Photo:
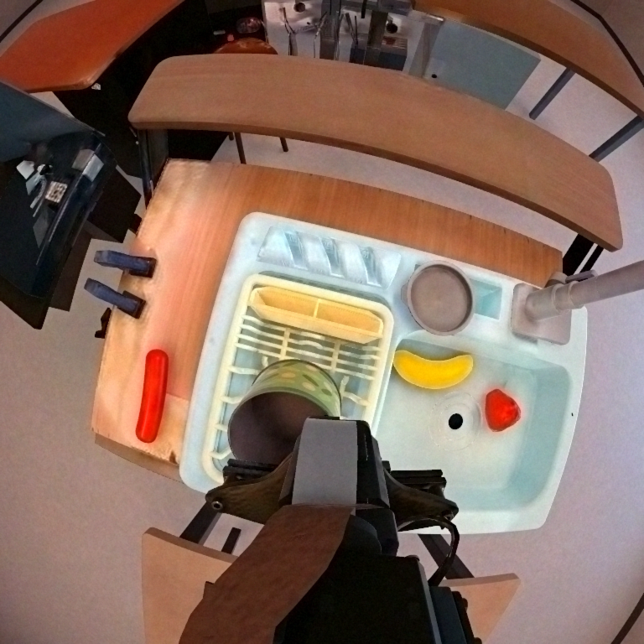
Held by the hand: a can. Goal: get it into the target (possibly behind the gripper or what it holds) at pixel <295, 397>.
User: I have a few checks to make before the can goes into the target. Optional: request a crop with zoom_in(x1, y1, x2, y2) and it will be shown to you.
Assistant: zoom_in(140, 190, 510, 560)
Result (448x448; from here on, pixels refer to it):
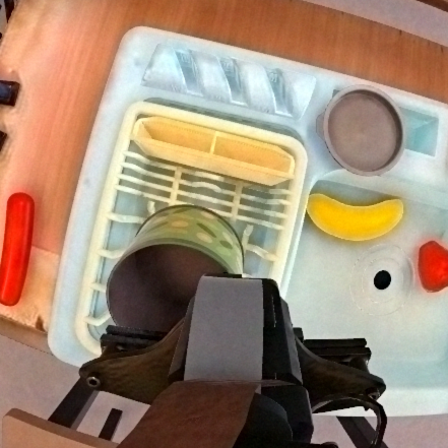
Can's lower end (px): (187, 257)
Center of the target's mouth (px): (187, 251)
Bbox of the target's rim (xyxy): [81, 109, 301, 381]
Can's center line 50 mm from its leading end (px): (174, 300)
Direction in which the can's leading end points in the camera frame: [0.05, -0.16, 0.99]
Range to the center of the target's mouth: 25.2 cm
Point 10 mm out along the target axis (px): (187, 252)

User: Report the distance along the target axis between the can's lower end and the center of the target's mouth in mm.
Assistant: Can't tell exactly when looking along the axis: probably 3 to 29 mm. A side view would settle it.
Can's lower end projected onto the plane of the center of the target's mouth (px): (189, 252)
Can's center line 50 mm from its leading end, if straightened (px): (181, 272)

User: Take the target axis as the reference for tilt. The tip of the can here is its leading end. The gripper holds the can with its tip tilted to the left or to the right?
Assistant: The tip is tilted to the right.

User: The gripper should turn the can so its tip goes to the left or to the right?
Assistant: So the tip goes to the left.

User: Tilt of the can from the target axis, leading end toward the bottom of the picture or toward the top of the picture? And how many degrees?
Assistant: Up, 16°

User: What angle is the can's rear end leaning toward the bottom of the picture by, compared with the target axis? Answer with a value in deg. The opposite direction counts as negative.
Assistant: 16

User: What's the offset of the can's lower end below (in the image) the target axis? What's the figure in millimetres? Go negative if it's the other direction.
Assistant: 1.1

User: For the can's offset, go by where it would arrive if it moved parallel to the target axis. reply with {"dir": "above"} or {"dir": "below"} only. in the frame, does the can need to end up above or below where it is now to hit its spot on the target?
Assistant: {"dir": "above"}
